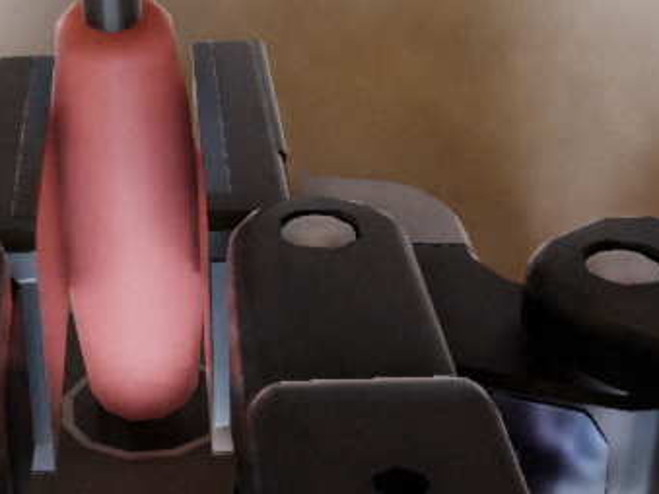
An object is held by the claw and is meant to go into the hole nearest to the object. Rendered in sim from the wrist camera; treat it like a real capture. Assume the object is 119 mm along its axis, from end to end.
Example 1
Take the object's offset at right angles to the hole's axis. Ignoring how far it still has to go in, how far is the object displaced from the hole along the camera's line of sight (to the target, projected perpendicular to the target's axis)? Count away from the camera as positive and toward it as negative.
-1 mm
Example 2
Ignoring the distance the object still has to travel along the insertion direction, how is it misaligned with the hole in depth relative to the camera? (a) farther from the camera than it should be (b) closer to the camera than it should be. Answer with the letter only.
b
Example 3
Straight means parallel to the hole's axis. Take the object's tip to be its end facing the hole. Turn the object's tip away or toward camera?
toward
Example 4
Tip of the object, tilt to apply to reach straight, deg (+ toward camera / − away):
20°
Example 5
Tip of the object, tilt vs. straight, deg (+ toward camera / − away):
-20°
